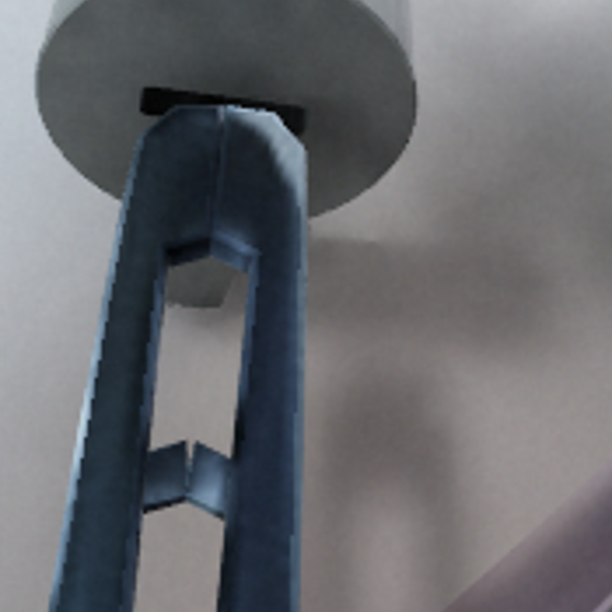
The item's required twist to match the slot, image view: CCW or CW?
CW
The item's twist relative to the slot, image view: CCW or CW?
CCW
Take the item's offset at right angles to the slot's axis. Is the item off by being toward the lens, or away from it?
Toward the lens, 3 mm.
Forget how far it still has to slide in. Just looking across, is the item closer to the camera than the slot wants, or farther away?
closer
